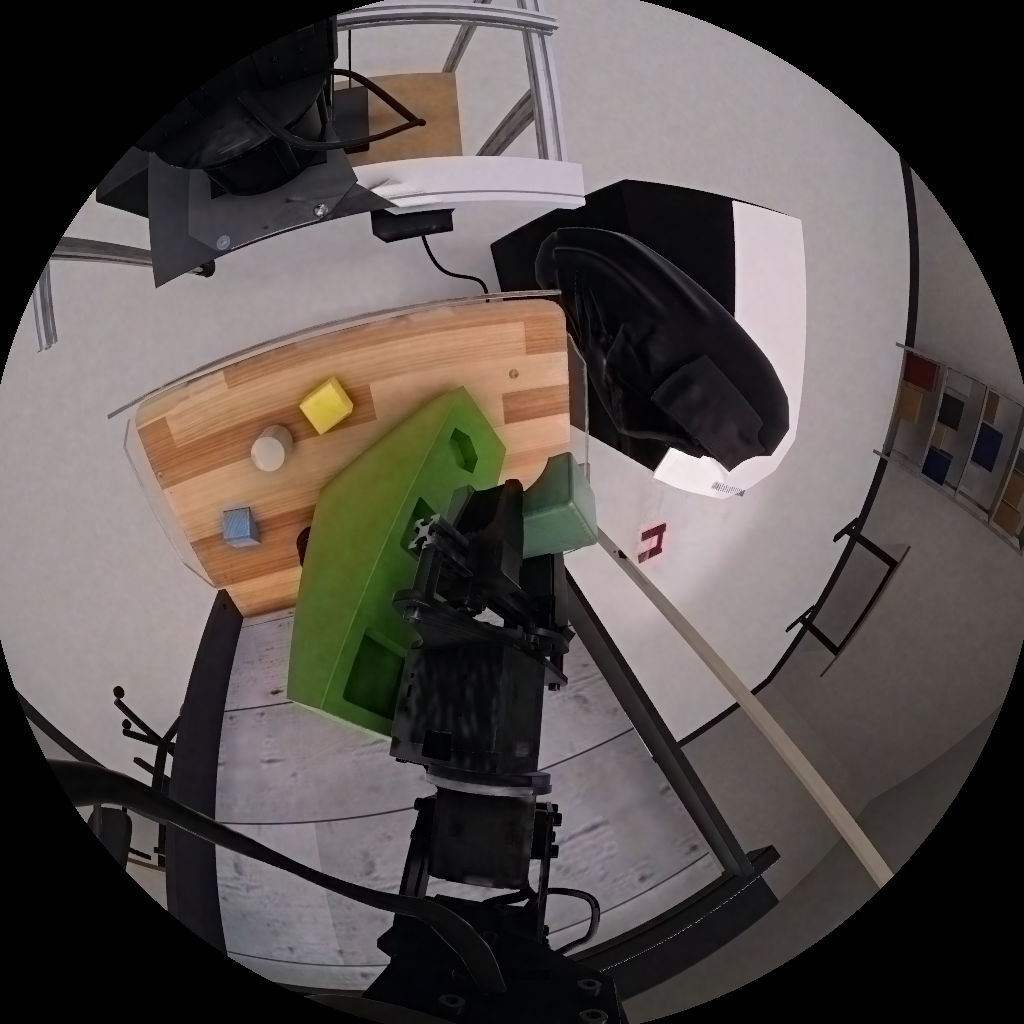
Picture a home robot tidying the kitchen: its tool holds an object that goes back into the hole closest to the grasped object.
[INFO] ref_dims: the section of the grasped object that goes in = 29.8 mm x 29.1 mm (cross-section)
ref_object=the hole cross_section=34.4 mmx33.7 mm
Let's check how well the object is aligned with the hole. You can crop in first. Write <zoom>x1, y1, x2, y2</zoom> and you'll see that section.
<zoom>350, 380, 650, 680</zoom>
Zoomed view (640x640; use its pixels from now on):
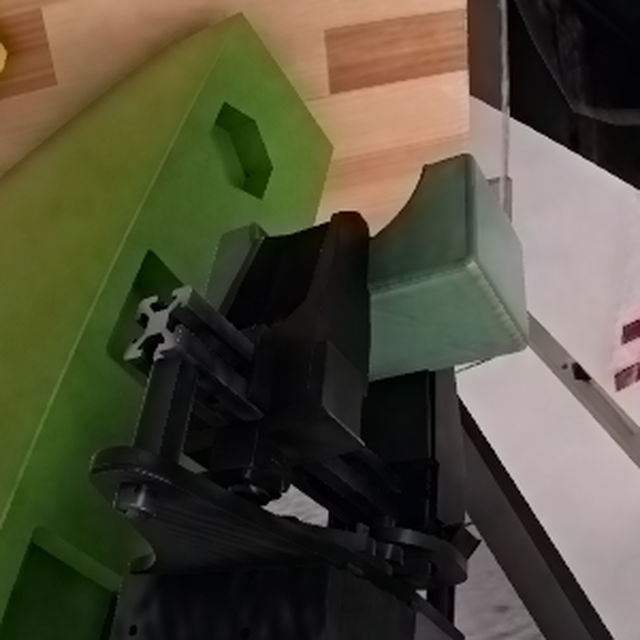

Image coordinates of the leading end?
(243, 320)

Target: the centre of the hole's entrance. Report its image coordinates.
(170, 339)

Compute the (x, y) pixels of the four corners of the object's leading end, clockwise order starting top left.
(216, 233), (287, 306), (270, 406), (189, 337)

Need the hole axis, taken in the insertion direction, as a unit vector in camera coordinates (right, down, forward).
[-0.86, 0.24, 0.44]

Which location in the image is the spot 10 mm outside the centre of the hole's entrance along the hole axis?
(201, 331)

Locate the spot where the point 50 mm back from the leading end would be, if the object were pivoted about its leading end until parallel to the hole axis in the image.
(447, 265)

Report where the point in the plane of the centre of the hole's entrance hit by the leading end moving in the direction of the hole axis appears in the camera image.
(158, 343)

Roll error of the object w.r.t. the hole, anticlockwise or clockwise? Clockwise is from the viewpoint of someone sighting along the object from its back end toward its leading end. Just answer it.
Anticlockwise

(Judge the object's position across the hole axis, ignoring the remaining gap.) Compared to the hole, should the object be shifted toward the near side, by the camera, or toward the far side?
Toward the far side, 5 mm.

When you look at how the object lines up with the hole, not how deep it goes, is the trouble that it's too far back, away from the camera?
No

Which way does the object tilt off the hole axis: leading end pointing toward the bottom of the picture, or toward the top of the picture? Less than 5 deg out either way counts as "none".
none

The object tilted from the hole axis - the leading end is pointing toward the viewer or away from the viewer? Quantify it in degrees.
Toward, 0.8 deg

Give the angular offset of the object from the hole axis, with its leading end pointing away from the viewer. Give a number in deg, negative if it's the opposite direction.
-0.8

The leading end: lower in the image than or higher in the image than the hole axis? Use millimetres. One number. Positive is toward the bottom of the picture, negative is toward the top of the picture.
0
